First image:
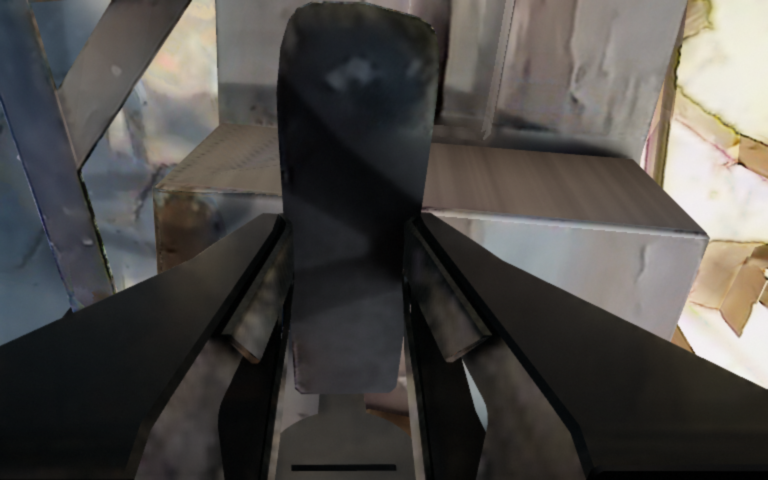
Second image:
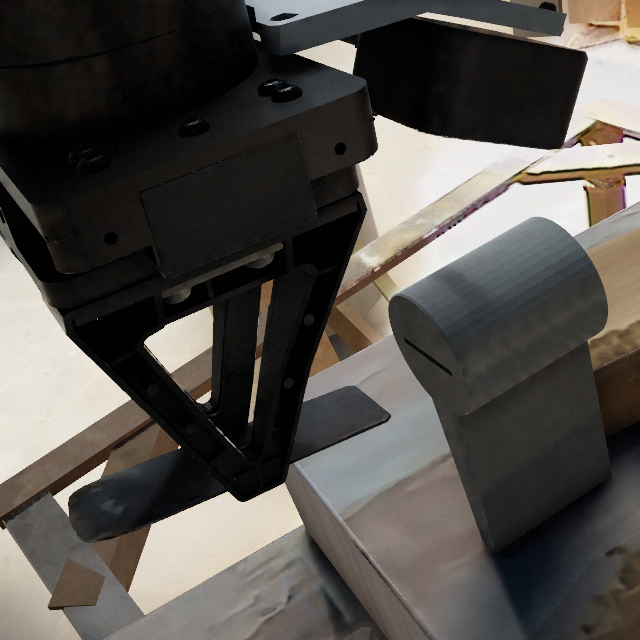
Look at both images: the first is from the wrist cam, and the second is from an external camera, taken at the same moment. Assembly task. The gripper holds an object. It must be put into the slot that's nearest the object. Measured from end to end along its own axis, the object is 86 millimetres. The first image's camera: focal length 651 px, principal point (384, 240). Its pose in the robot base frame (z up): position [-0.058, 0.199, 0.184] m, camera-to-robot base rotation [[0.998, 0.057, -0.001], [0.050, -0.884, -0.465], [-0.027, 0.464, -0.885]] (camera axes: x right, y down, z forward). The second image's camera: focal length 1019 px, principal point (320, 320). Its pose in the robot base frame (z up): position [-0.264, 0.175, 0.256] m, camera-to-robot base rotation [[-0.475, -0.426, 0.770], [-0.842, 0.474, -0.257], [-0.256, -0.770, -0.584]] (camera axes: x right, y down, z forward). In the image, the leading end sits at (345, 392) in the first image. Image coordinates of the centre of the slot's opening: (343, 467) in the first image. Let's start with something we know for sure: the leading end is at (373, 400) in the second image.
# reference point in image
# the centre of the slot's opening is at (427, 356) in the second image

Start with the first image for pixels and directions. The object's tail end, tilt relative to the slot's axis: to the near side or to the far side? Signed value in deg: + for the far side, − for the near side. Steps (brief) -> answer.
If it were straight, the object would be seen about 49° from end-on
It's seen about 39° from end-on
Its tail end leans 49 - 39 = 10° to the near side, so its leading end points to the far side
Answer: -10

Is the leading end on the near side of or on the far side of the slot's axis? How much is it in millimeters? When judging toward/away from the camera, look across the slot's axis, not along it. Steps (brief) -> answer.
The first image: leading end at (345, 392), slot at (343, 467)
The second image: leading end at (373, 400), slot at (427, 356)
Let g be the gap along the axis, d the offset away from the first image's camera, and s the offset to the right in the first image
s ≈ -0.2 mm
In the first image it looks 15.8 mm out along the axis: 0.68 g + 0.73 d = 15.8
In the second image it looks 18.9 mm out along the axis: 0.95 g + 0.2 d + 0.25 s = 18.9
Solving: g = 19.1 mm, d = 3.8 mm
Answer: far side, 3.8 mm

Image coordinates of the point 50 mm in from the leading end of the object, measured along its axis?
(352, 209)

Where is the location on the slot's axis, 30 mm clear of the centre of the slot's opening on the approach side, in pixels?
(347, 364)

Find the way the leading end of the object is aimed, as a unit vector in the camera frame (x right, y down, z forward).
[-0.06, 0.79, 0.62]

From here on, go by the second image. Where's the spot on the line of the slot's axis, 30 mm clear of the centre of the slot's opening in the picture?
(336, 410)

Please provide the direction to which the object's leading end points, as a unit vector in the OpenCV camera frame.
[0.88, -0.32, 0.34]

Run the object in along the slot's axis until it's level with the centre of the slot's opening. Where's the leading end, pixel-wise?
(430, 366)

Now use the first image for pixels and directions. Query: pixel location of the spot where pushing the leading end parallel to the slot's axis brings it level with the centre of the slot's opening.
(343, 455)

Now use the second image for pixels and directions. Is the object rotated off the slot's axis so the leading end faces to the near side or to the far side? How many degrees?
far side, 6°

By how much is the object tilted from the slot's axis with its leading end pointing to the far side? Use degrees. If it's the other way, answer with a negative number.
+6

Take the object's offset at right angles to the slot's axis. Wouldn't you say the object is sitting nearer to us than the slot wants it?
No
